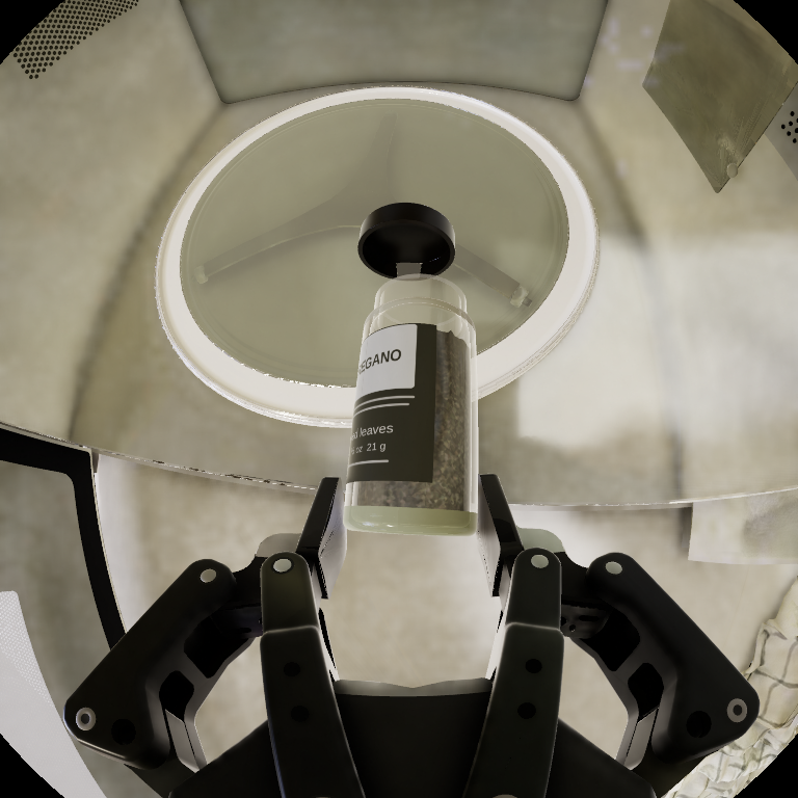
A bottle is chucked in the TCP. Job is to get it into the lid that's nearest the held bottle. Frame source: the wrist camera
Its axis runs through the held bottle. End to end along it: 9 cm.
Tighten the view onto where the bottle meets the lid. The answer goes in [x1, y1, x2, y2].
[150, 190, 580, 620]
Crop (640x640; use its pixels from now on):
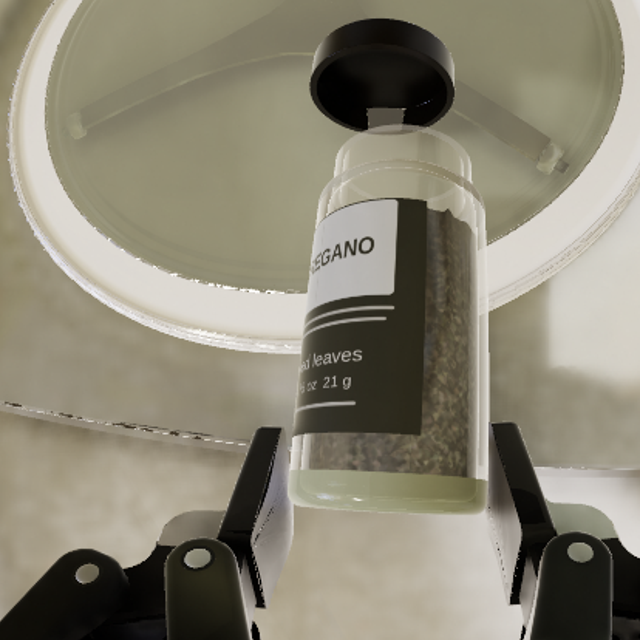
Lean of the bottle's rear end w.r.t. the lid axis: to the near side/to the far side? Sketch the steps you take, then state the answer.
Leading end at [403, 168]
50 mm back along its center line: [395, 341]
If it were straight, that would be at [394, 345]
The difference has a component of 3.9 px to the near side
At about 0.97 px/mm, that's 3.9 / 0.97 = 4.0 mm
Its rear end leans asin(4.0 / 50) = 5° that way, so its leading end points to the far side
=> near side
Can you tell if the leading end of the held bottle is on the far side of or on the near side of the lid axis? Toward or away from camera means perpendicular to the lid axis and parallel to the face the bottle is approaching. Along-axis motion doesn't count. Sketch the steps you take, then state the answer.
Leading end at [403, 168], lid at [381, 94]
Gap along the axis ≈ 28.5 mm
Pushed straight in, it lands at [406, 91]
Its miss has a component of 5.0 px to the near side
Scale that way ≈ 2.06 px/mm
Offset = 5.0 / 2.06 = 2.4 mm
=> near side
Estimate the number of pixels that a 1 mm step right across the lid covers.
3.3
